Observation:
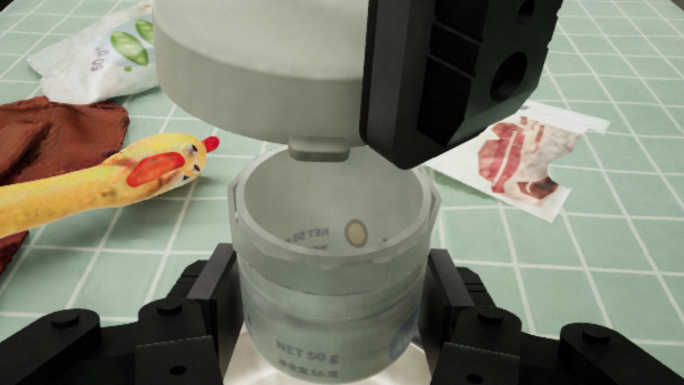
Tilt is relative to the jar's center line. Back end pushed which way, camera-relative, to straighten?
Toward the camera.
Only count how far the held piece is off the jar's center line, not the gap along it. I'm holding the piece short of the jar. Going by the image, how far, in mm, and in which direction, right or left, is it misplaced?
5.9 mm, left
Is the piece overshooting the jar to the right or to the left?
left
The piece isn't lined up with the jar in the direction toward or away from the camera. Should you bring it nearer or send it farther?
Farther
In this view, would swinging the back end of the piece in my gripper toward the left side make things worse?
No
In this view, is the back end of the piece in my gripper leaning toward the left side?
No
